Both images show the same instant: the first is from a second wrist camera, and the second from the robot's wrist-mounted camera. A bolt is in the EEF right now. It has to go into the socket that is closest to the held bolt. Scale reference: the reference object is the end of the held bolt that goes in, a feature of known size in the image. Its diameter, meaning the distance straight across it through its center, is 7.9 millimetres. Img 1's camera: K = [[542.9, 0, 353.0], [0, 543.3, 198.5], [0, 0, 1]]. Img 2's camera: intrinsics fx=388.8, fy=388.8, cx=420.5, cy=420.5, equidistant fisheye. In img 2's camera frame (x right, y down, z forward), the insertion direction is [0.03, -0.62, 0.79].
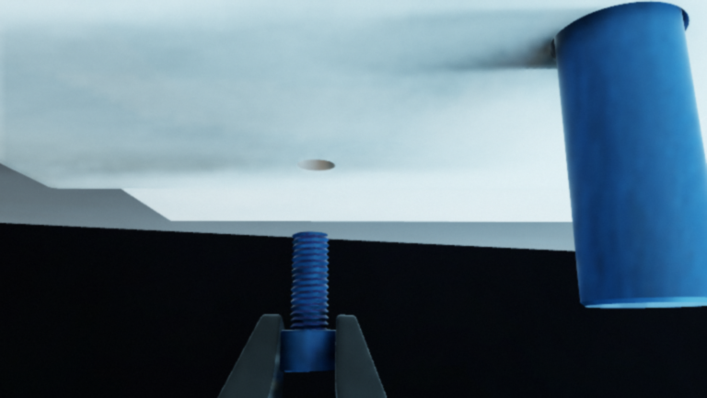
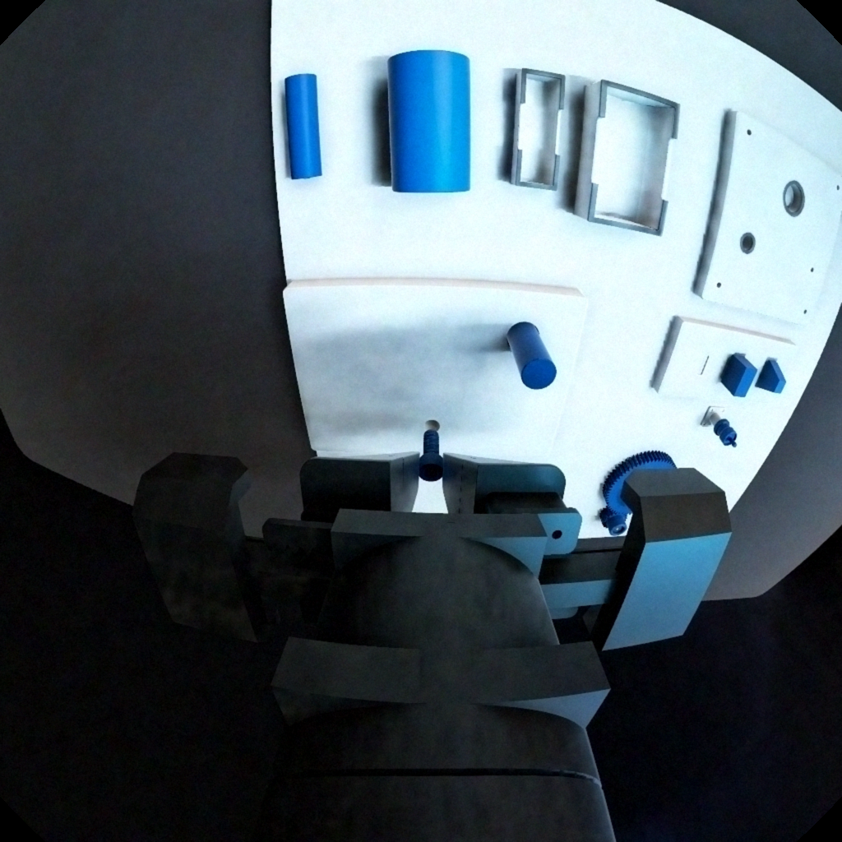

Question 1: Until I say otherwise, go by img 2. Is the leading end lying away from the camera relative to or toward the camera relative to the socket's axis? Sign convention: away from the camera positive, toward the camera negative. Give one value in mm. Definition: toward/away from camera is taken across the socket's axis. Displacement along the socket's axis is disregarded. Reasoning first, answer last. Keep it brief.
Img 2: leading end at [431, 435], socket at [431, 426]
Img 1: leading end at [310, 235], socket at [315, 165]
Let g be the gap along the axis, d the offset away from img 2's camera, and s the offset to the right in img 2
s ≈ -0.2 mm
In img 2 it looks 4.7 mm out along the axis: 0.63 g + 0.78 d = 4.7
In img 1 it looks 14.9 mm out along the axis: 0.96 g + 0.3 d - 0.02 s = 14.9
Solving: g = 18.2 mm, d = -8.7 mm
Answer: -8.7

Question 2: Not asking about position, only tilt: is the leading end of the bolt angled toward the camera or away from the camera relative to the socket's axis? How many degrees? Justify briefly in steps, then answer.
Leading end at [431, 435]
20 mm back along its center line: [431, 461]
If it were straight, that would be at [430, 462]
The difference has a component of 0.5 px toward the camera
At about 1.48 px/mm, that's 0.5 / 1.48 = 0.3 mm
Its tail end leans asin(0.3 / 20) = 1° that way, so its leading end points away from the camera
Answer: away, 1°
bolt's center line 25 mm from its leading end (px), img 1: [308, 355]
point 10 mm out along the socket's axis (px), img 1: [315, 206]
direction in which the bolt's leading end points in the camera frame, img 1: [-0.01, -0.97, 0.25]
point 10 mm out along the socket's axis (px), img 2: [431, 437]
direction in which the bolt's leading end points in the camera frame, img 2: [0.03, -0.61, 0.80]
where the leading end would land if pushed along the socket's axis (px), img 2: [431, 414]
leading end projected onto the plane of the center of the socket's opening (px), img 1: [312, 154]

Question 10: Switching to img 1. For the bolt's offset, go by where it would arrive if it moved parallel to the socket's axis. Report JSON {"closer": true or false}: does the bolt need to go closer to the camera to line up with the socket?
{"closer": false}

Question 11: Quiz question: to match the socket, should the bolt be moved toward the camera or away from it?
Away from it
